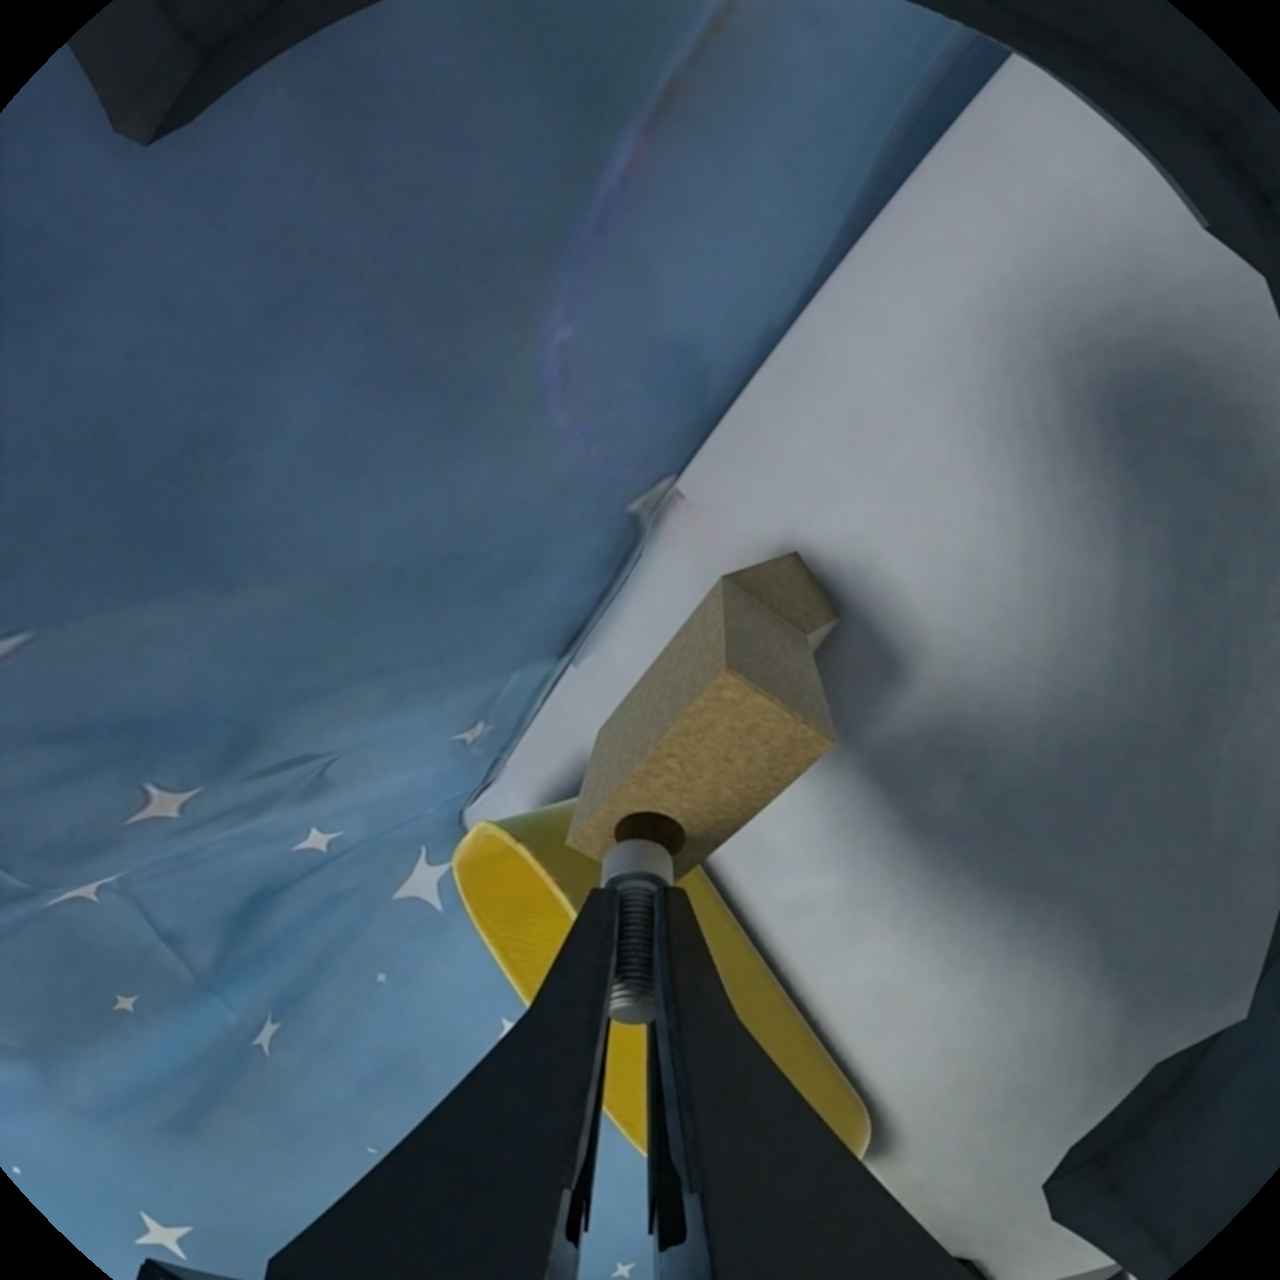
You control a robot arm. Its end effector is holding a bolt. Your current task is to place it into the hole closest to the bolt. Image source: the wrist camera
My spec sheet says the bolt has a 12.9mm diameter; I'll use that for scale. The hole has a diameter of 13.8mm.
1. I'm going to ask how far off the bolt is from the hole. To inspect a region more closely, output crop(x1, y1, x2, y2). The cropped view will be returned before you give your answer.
crop(460, 760, 780, 1080)
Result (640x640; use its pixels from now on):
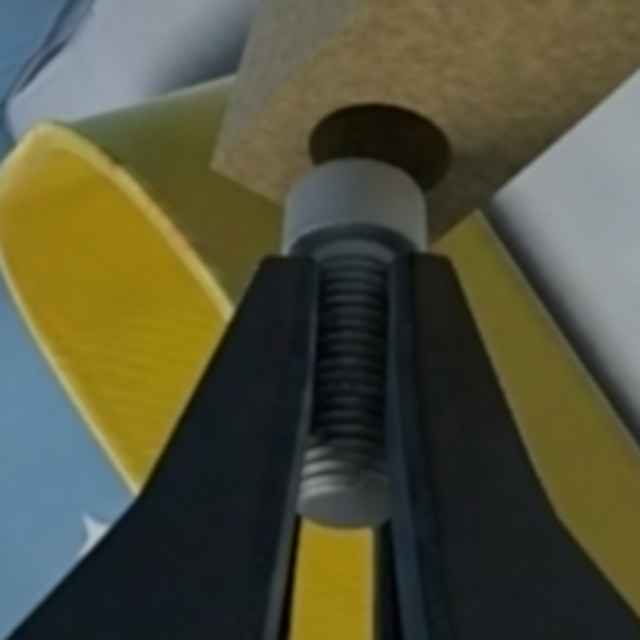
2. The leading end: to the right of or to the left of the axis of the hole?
Left
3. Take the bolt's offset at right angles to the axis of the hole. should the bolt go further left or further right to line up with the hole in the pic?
further right
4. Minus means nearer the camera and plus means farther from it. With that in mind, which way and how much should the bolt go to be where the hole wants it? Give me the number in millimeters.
-3.0 mm
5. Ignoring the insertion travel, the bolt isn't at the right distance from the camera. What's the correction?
Bring it closer to the camera.
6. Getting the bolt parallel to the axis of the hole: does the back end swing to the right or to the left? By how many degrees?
Left, 5.3°
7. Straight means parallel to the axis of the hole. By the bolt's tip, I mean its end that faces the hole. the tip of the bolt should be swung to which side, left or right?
right
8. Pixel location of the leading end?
x=355, y=200
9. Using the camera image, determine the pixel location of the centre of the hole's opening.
x=379, y=153
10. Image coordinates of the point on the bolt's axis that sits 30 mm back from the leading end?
x=346, y=480
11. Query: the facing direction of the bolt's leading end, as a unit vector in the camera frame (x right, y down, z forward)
[0.02, -0.46, 0.89]
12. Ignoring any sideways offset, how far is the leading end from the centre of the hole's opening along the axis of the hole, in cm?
0.38 cm
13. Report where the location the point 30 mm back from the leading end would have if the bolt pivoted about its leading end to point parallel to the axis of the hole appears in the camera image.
x=310, y=478
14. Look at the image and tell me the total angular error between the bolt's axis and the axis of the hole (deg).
5.3°
